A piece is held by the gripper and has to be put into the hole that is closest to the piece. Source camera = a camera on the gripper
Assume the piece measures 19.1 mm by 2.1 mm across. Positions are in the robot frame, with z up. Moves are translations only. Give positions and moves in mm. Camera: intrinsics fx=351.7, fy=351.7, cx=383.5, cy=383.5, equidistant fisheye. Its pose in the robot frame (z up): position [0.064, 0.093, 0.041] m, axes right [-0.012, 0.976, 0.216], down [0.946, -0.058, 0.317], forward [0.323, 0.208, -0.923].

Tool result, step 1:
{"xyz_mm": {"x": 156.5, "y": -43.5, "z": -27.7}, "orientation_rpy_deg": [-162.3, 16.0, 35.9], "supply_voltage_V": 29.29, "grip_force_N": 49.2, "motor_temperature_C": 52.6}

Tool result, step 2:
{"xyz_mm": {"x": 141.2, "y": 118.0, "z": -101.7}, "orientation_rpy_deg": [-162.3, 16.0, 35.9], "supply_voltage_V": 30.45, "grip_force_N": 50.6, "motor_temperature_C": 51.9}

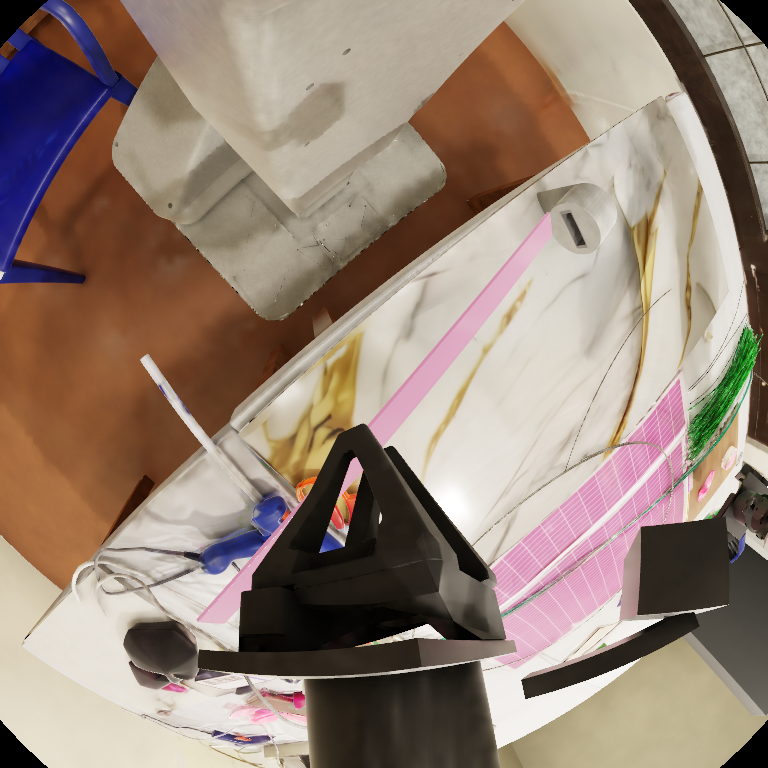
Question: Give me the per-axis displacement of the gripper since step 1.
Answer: {"x": -15.3, "y": 161.5, "z": -74.0}
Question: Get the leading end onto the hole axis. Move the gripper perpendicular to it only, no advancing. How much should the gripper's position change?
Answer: {"x": 5.9, "y": 8.9, "z": 12.1}
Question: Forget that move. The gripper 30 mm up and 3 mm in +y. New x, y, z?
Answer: {"x": 141.2, "y": 121.0, "z": -71.7}
